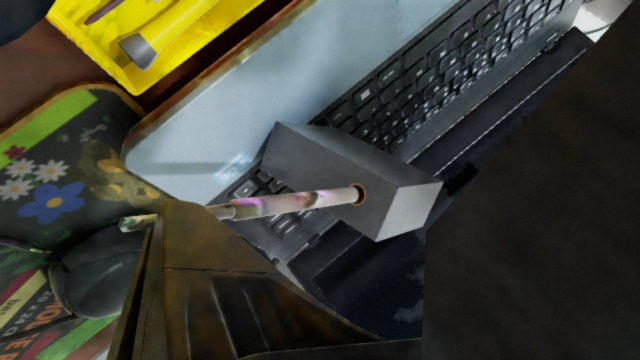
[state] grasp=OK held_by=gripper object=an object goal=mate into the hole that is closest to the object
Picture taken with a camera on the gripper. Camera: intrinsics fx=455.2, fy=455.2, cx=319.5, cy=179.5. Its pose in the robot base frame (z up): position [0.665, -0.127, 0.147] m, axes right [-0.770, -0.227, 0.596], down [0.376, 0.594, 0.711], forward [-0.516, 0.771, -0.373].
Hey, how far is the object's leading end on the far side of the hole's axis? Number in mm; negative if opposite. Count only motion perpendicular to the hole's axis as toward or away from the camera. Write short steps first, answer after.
Leading end at (353, 194), hole at (355, 194)
Gap along the axis ≈ 12.1 mm
Pushed straight in, it lands at (366, 192)
Its miss has a component of 11.1 px closer to the camera
Scale that way ≈ 1.93 px/mm
Offset = 11.1 / 1.93 = 5.8 mm
=> -5.8
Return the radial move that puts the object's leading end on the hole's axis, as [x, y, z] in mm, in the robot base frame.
[2.3, 4.1, -3.3]
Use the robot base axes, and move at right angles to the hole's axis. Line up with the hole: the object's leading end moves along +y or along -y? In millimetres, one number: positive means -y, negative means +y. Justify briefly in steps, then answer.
Move down in the image ≈ 0.2 mm, along [0.29, 0.53, 0.80]
Move farther from the camera ≈ 5.7 mm, along [0.39, 0.70, -0.60]
y: 0.2 × 0.53 + 5.7 × 0.7 = 4.1 mm
=> -4.1
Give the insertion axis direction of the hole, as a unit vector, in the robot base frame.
[-0.88, 0.48, 0.00]
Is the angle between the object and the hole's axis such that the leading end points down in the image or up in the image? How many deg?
0°
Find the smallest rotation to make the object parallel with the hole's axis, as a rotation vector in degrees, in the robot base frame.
[0, 0, 1]
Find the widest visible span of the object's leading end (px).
15 px
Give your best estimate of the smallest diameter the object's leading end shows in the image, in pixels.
13 px
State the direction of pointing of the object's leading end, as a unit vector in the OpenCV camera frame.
[0.55, -0.04, 0.83]
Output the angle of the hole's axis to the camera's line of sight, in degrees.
30°
